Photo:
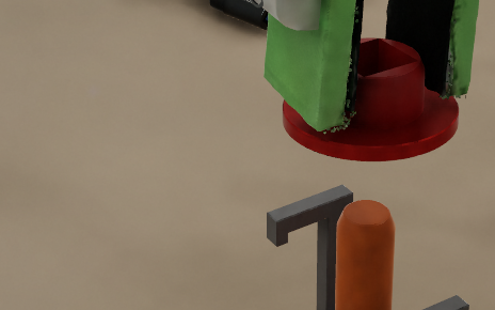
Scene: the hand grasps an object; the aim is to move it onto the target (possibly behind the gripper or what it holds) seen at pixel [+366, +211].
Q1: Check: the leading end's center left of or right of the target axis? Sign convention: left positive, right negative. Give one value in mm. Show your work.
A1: Leading end at (370,121), target at (366,211)
Gap along the axis ≈ 25.1 mm
Pushed straight on, it lands at (367,212)
Its miss has a component of 1.0 px right
Scale that way ≈ 4.23 px/mm
Offset = 1.0 / 4.23 = 0.2 mm
So: -0.2
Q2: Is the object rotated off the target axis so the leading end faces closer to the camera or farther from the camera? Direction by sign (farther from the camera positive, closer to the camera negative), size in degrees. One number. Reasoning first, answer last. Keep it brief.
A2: Leading end at (370,121)
10 mm back along its center line: (371,81)
If it were straight, that would be at (371,83)
The difference has a component of 1.8 px farther from the camera
At about 2.24 px/mm, that's 1.8 / 2.24 = 0.8 mm
Its back end leans asin(0.8 / 10) = 5° that way, so its leading end points closer to the camera
So: -5
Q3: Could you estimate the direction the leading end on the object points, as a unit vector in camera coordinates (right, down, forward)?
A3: [-0.02, 0.85, 0.52]
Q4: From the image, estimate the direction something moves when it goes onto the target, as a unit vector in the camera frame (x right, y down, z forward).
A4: [-0.03, 0.81, 0.59]
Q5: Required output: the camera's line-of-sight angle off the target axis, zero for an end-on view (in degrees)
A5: 56
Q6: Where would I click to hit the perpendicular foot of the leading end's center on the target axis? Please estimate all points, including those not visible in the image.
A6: (369,120)
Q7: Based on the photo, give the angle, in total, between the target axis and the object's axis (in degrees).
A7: 5
